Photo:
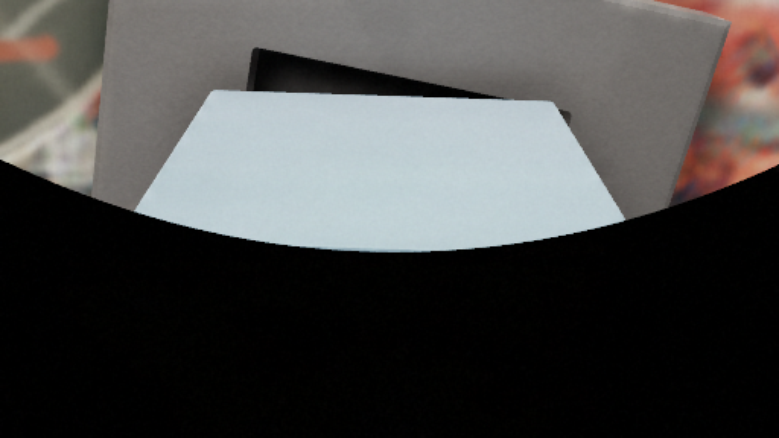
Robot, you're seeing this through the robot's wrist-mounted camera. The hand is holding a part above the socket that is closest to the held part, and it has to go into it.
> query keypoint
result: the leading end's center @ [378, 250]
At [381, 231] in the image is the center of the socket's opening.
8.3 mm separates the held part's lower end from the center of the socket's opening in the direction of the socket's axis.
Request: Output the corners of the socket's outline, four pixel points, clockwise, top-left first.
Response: [252, 46], [572, 112], [492, 389], [208, 339]

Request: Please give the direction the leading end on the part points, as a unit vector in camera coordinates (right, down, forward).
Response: [-0.01, -0.42, 0.91]

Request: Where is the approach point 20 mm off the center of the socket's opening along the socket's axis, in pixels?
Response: [381, 273]

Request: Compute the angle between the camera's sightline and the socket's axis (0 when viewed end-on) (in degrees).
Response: 22

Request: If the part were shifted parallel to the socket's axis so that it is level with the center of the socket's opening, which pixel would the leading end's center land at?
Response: [378, 234]

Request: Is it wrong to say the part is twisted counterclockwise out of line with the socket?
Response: No

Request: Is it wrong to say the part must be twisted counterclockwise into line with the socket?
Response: Yes

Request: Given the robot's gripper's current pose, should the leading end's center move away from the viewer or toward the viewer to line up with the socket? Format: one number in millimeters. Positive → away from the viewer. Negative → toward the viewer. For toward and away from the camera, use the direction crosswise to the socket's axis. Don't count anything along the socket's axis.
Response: -0.6

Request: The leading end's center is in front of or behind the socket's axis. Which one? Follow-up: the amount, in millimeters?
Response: 0.6 mm behind

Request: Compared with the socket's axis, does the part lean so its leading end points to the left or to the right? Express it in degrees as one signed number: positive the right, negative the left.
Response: 0

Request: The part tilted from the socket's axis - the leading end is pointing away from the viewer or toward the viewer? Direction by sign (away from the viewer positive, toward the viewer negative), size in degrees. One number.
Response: -4

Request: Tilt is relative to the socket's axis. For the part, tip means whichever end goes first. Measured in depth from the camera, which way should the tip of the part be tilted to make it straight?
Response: Away from the camera

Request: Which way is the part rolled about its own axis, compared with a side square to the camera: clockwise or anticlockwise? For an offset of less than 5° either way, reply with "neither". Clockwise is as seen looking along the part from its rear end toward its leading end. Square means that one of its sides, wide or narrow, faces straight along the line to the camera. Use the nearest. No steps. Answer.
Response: neither

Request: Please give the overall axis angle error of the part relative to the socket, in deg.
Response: 4
